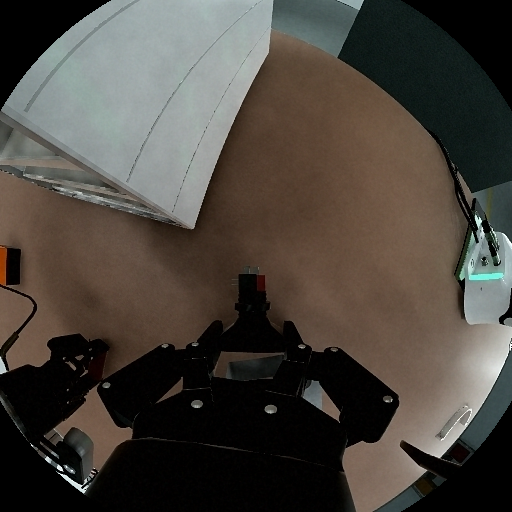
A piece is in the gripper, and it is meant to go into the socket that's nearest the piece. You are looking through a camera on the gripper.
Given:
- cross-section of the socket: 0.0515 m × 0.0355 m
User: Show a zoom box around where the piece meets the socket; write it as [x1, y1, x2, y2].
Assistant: [140, 200, 340, 400]
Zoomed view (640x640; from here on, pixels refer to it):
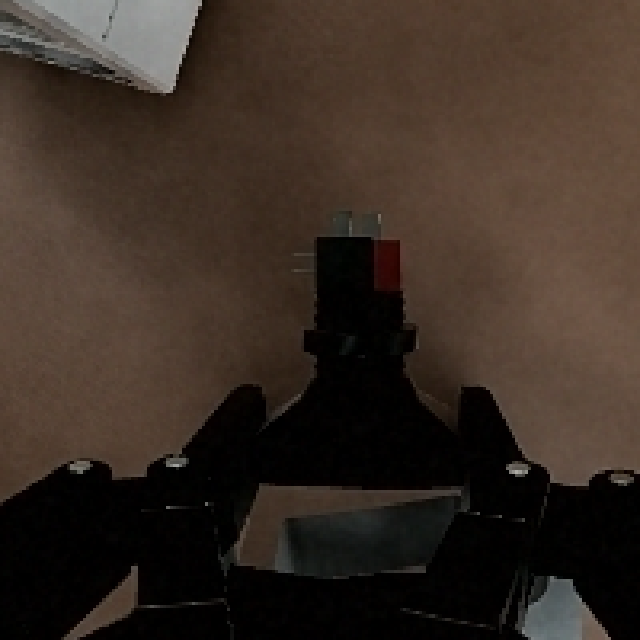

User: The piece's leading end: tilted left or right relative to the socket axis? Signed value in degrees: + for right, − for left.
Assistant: -8

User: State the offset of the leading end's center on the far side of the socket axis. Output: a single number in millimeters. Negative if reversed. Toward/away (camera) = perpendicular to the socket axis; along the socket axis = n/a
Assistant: 0

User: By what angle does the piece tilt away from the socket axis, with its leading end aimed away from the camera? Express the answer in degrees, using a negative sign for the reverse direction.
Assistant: -4

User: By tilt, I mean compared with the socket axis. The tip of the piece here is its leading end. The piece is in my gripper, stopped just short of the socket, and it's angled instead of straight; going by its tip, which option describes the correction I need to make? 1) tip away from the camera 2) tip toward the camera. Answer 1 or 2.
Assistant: 1

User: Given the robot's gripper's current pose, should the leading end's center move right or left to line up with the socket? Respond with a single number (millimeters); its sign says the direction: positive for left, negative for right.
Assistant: 0
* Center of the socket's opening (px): (373, 537)
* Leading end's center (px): (361, 465)
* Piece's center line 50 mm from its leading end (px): (359, 271)
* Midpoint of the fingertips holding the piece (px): (361, 421)
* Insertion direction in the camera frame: [0.15, 0.99, -0.03]
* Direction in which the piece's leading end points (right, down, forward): [0.01, 0.99, -0.11]
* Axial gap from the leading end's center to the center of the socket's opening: 22 mm
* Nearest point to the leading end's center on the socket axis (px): (361, 465)
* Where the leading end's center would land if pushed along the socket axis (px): (373, 537)
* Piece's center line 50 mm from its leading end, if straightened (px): (330, 274)
